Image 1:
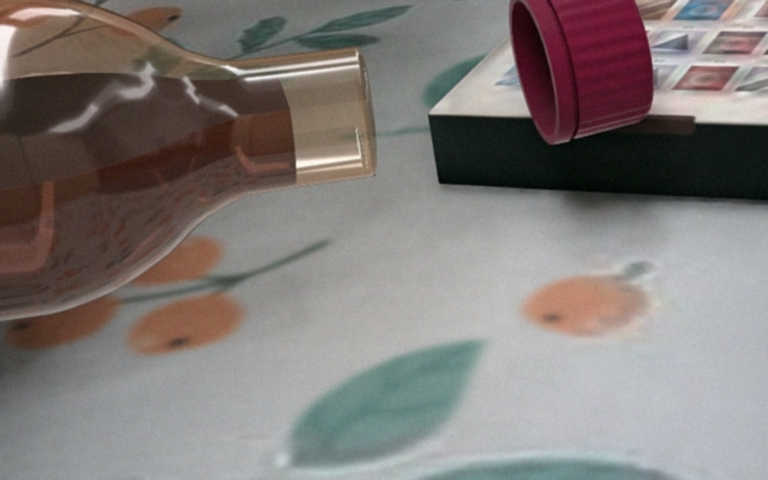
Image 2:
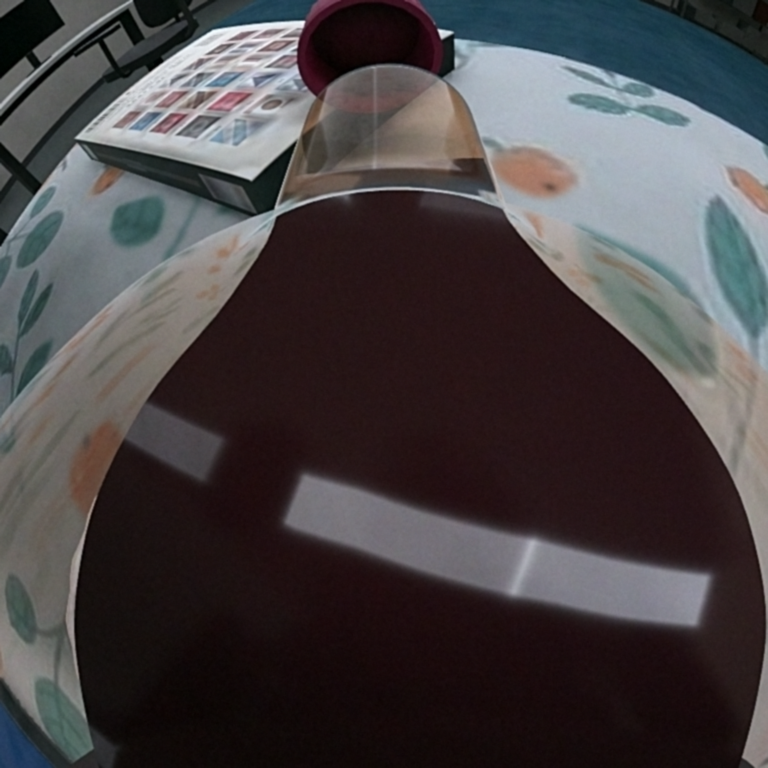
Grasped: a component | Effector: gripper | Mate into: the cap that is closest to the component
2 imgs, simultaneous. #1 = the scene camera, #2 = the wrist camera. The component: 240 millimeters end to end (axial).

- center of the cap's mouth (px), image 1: (534, 68)
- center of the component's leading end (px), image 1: (366, 111)
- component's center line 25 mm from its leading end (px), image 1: (237, 127)
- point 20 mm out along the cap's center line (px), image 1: (436, 93)
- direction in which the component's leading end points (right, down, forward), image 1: [0.98, -0.13, 0.12]
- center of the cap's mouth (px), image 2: (370, 57)
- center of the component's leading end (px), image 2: (389, 140)
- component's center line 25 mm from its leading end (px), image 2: (394, 262)
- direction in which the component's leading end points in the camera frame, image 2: [-0.01, -0.92, 0.39]
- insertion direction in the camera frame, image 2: [-0.10, -0.95, 0.30]
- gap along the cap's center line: 34 mm
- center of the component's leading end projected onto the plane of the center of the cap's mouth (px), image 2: (371, 56)
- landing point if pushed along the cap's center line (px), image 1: (534, 68)
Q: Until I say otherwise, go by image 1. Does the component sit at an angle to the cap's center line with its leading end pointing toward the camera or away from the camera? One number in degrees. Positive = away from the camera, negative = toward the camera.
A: -2
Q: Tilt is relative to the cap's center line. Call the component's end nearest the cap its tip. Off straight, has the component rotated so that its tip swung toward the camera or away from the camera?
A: Toward the camera
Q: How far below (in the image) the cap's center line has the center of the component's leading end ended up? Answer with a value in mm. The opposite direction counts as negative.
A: 0
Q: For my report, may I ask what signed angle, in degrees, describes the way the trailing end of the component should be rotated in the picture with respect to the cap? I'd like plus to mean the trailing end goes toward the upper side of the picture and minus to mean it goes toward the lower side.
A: -7°
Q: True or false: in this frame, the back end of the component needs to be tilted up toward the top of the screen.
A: False
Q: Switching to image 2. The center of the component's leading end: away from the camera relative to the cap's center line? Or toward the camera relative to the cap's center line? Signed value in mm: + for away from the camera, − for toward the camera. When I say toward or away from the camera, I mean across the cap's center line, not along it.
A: 0
